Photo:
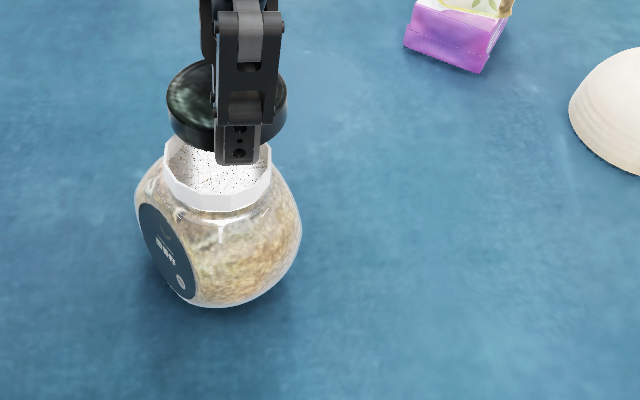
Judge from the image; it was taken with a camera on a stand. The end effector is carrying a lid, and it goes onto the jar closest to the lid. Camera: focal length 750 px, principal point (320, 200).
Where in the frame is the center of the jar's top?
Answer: (217, 155)
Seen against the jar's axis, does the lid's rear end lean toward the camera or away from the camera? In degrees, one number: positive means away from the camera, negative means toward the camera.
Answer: 1
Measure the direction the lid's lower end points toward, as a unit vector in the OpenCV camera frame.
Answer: [-0.01, 0.68, 0.74]
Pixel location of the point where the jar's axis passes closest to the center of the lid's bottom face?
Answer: (217, 147)
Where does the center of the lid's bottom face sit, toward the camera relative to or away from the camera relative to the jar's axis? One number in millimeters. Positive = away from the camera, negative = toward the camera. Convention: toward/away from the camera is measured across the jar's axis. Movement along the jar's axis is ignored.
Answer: 26.7
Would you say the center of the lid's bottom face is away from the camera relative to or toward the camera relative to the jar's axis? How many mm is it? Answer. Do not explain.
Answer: away, 26.7 mm
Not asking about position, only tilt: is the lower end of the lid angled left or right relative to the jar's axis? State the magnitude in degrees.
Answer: right, 5 degrees
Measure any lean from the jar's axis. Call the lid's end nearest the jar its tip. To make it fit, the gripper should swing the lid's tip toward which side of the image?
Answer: Left
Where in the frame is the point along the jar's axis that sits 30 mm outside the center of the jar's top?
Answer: (218, 111)
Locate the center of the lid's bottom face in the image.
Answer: (228, 112)
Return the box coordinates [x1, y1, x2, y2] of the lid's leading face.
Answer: [169, 75, 287, 153]
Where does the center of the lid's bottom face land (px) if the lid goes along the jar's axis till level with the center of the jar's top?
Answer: (228, 120)
